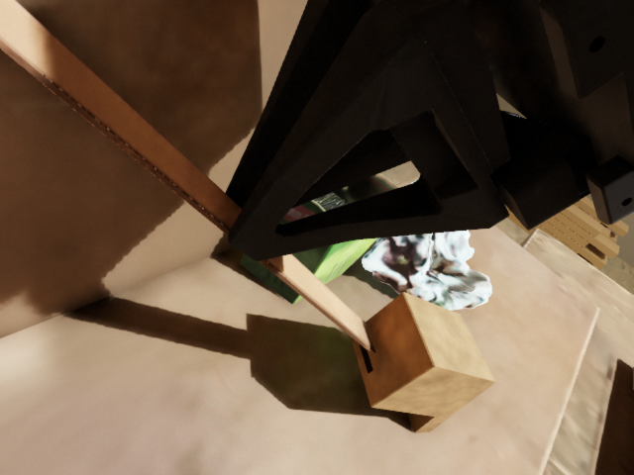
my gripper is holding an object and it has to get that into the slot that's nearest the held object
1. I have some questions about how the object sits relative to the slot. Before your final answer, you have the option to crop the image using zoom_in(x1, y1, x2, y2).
zoom_in(220, 280, 400, 460)
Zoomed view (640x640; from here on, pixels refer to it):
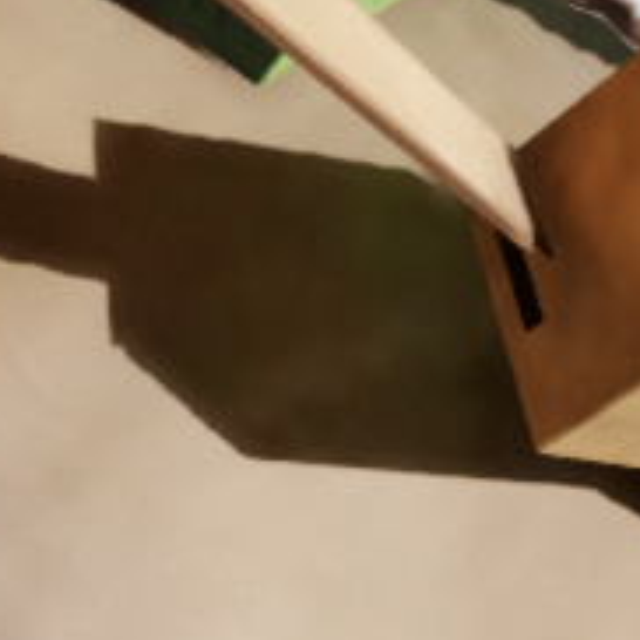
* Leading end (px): (529, 205)
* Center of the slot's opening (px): (515, 261)
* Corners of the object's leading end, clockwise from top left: (505, 154), (517, 148), (554, 260), (542, 266)
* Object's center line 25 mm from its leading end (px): (447, 134)
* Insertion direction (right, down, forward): [0.76, 0.33, 0.56]
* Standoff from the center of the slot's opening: 3.4 mm
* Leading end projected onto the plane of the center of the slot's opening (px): (545, 210)
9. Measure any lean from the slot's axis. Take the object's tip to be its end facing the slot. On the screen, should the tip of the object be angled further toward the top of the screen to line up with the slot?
Yes
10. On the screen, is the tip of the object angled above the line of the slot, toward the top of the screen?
No
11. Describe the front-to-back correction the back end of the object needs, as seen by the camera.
Leaning away from the camera
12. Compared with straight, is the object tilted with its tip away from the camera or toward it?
It's tilted with its tip away from the camera.
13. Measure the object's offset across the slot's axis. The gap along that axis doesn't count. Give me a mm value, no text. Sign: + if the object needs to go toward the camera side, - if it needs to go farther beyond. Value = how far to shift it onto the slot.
-3.7
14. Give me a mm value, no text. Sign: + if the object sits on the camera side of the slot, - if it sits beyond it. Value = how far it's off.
3.7
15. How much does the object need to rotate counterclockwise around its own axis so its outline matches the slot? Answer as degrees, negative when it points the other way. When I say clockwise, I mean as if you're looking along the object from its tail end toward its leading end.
-1
